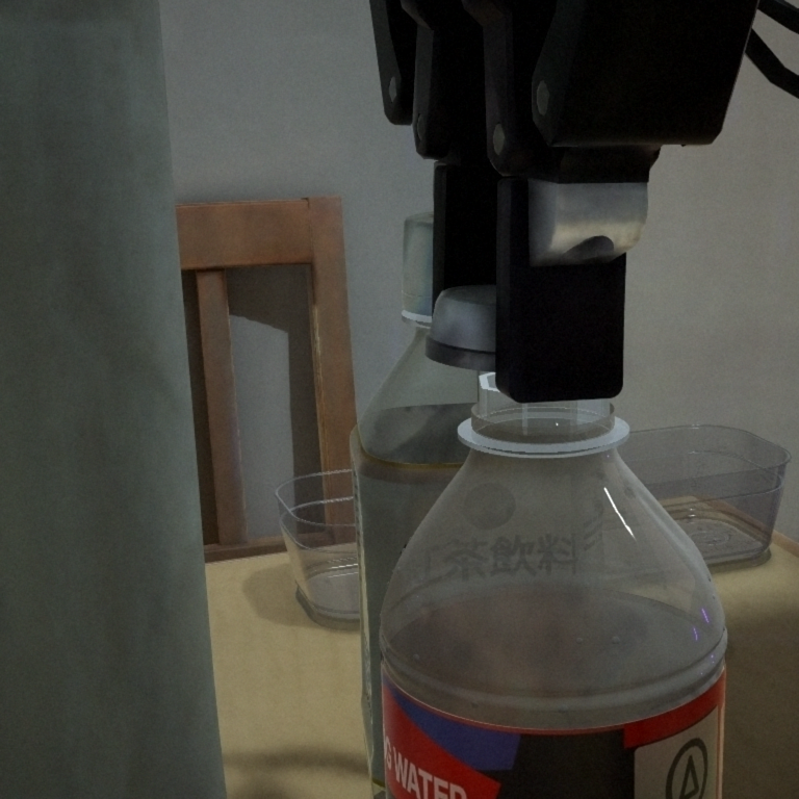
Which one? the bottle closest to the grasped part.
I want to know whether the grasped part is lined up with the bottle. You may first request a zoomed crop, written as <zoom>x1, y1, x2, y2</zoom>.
<zoom>330, 200, 690, 560</zoom>
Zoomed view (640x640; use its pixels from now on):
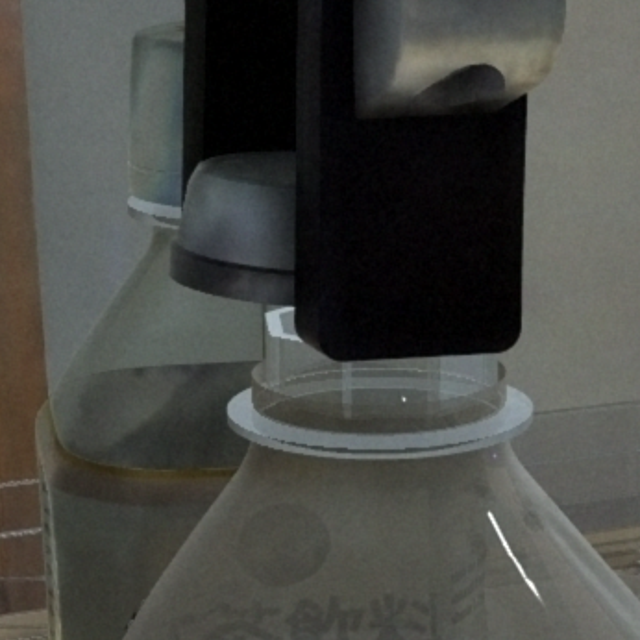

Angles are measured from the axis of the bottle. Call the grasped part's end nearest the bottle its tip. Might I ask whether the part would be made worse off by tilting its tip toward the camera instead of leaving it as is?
Yes

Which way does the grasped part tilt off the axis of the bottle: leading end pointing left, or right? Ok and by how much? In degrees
4° left

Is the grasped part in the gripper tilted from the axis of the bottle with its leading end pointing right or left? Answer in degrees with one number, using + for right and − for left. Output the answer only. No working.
-4

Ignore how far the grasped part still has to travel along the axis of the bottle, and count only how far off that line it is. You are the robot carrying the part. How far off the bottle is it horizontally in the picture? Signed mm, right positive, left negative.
-6.7 mm

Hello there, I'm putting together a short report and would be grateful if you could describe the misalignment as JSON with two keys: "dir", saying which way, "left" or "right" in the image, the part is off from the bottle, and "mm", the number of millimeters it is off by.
{"dir": "left", "mm": 6.7}

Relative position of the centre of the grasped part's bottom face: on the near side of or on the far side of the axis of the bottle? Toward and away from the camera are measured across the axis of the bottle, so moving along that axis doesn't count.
far side

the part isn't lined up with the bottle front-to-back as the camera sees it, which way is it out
back, away from the camera

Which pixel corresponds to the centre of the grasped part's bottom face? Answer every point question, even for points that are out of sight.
(313, 280)

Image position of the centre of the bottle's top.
(379, 320)

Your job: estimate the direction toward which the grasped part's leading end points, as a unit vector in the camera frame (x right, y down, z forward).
[-0.04, 0.98, 0.22]

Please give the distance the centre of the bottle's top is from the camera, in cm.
26.6 cm

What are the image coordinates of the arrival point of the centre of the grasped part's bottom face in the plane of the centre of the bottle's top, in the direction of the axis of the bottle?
(314, 315)

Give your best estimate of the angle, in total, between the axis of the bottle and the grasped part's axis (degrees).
4
